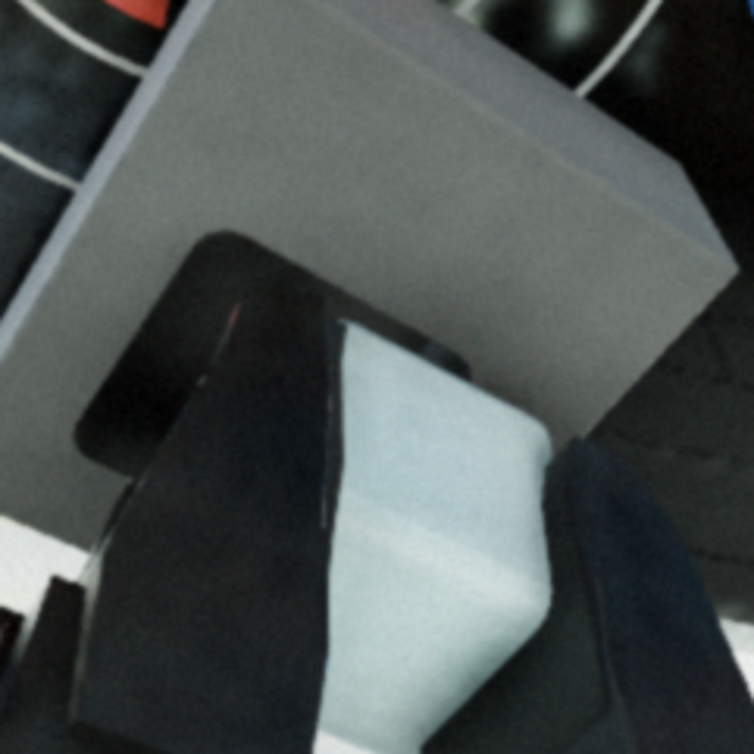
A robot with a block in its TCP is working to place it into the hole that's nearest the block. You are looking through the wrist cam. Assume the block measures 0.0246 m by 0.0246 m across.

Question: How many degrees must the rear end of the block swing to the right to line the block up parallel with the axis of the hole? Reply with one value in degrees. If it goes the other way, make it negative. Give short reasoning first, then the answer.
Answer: Leading end at [378, 448]
20 mm back along its center line: [366, 608]
If it were straight, that would be at [386, 599]
The difference has a component of 19.4 px to the left
At about 12.24 px/mm, that's 19.4 / 12.24 = 1.6 mm
Its rear end leans asin(1.6 / 20) = 5° that way, so its leading end points to the right
Final answer: +5

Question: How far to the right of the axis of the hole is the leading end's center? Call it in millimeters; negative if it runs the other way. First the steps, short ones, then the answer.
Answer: Leading end at [378, 448], hole at [270, 408]
Gap along the axis ≈ 4.5 mm
Pushed straight in, it lands at [376, 420]
Its miss has a component of 106.1 px to the right
Scale that way ≈ 10.27 px/mm
Offset = 106.1 / 10.27 = 10.3 mm
Final answer: +10.3

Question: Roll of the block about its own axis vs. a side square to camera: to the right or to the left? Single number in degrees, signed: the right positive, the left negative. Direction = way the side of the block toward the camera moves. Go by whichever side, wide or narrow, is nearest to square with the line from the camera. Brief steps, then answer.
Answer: Across its leading end, its midline runs from [267, 393] to [483, 500]
Square to the camera, that would run from [251, 439] to [504, 457]
So it's rolled about 28° to the right
Final answer: +28

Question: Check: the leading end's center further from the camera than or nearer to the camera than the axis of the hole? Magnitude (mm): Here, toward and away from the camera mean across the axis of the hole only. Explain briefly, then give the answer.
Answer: Leading end at [378, 448], hole at [270, 408]
Gap along the axis ≈ 4.5 mm
Pushed straight in, it lands at [376, 420]
Its miss has a component of 11.9 px further from the camera
Scale that way ≈ 8.29 px/mm
Offset = 11.9 / 8.29 = 1.4 mm
Final answer: Further, 1.4 mm

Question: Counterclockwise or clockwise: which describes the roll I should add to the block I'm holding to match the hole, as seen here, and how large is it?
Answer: Clockwise, 2°.

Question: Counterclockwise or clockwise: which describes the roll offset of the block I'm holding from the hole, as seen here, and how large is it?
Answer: Counterclockwise, 2°.

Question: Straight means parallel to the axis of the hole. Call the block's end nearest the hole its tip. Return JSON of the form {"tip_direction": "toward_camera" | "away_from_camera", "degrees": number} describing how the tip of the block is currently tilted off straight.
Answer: {"tip_direction": "toward_camera", "degrees": 3}

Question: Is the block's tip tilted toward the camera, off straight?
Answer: Yes.

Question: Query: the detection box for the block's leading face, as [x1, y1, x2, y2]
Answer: [208, 302, 557, 572]

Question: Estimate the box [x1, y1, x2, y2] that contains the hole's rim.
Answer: [61, 217, 485, 565]

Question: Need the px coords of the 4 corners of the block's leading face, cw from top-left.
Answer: [332, 302], [557, 421], [416, 572], [208, 474]

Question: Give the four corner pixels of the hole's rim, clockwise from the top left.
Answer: [212, 217], [485, 369], [318, 565], [61, 446]

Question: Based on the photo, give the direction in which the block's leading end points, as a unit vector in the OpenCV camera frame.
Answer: [0.04, -0.59, 0.80]

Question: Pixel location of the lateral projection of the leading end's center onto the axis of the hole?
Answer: [268, 436]
